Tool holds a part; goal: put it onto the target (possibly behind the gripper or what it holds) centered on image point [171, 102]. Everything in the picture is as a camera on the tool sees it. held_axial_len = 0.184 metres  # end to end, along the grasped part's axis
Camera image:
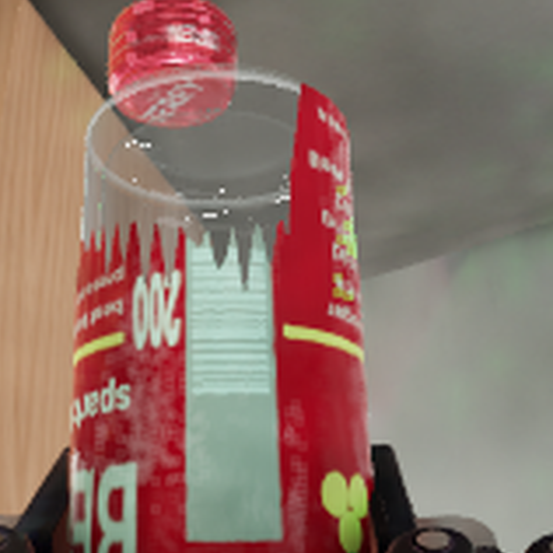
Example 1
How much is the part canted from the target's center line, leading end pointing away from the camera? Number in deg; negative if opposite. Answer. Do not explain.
+3
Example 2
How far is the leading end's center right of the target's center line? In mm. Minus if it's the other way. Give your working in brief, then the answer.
Leading end at [216, 129], target at [171, 102]
Gap along the axis ≈ 6.5 mm
Pushed straight on, it lands at [215, 102]
Its miss has a component of 44.1 px right
Scale that way ≈ 4.69 px/mm
Offset = 44.1 / 4.69 = 9.4 mm
Answer: +9.4
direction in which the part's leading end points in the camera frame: [-0.02, -0.84, 0.54]
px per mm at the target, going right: 4.7
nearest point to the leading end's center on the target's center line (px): [171, 128]
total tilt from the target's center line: 3°
